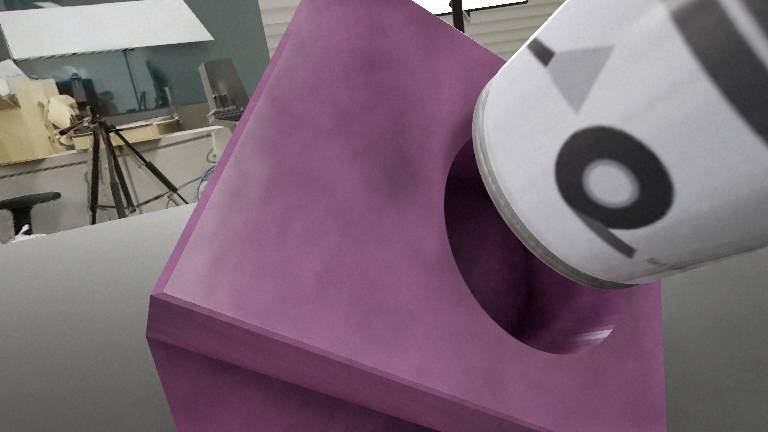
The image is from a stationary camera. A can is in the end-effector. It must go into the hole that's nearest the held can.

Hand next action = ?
Swing the can's back end 3.7 degrees down in the image, pivoting on its leading end. Shift the can 9.2 mm down in the image and 3.0 mm towards the camera. Then push it straight in.
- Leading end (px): (573, 170)
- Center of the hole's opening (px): (544, 231)
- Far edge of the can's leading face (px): (635, 144)
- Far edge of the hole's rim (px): (607, 199)
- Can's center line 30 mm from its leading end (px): (716, 82)
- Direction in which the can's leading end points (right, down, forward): [-0.41, 0.38, 0.83]
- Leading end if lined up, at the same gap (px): (586, 213)
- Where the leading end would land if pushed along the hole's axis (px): (533, 191)
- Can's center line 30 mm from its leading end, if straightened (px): (723, 92)
